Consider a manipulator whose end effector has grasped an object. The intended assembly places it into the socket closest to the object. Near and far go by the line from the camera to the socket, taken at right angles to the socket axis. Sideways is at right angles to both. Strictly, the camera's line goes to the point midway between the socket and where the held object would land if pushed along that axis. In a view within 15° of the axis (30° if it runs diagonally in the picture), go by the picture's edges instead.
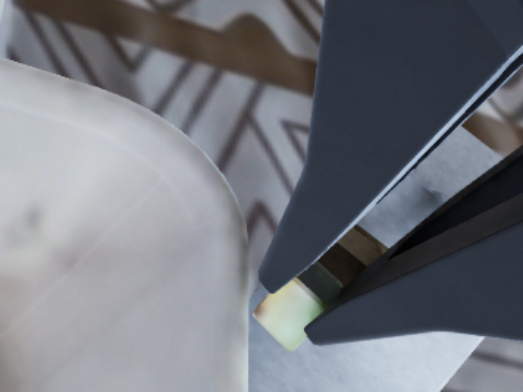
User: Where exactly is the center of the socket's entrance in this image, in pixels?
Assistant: [343, 255]
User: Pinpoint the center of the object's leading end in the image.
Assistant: [308, 290]
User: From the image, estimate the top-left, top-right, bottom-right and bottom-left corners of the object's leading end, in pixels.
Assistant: [310, 252], [345, 284], [306, 326], [272, 295]
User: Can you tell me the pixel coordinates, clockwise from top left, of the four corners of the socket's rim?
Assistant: [333, 211], [383, 251], [352, 297], [304, 259]
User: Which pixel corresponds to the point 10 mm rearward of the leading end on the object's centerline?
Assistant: [294, 308]
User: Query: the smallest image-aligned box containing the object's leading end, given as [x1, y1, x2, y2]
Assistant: [272, 252, 345, 326]
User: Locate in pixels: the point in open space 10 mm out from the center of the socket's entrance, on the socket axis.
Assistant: [310, 288]
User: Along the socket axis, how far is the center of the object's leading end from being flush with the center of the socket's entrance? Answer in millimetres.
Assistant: 13.8 mm
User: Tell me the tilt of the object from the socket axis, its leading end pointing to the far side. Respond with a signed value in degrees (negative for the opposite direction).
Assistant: 24
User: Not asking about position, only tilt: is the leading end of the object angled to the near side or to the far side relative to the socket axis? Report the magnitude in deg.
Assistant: Far side, 24°
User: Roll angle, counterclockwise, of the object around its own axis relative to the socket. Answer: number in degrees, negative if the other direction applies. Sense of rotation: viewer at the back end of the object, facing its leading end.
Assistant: -8
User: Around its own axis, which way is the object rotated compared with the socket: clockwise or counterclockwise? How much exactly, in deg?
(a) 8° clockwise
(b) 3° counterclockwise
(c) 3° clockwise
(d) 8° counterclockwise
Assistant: a
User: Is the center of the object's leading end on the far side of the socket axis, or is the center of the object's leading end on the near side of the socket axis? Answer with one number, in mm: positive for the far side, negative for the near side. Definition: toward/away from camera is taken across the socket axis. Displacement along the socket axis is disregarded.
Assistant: -2.8
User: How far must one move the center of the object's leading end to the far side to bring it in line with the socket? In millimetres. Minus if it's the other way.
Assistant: 2.8
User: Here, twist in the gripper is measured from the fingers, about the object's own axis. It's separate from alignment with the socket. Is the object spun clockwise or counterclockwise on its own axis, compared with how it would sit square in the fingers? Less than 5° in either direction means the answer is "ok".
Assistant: Counterclockwise
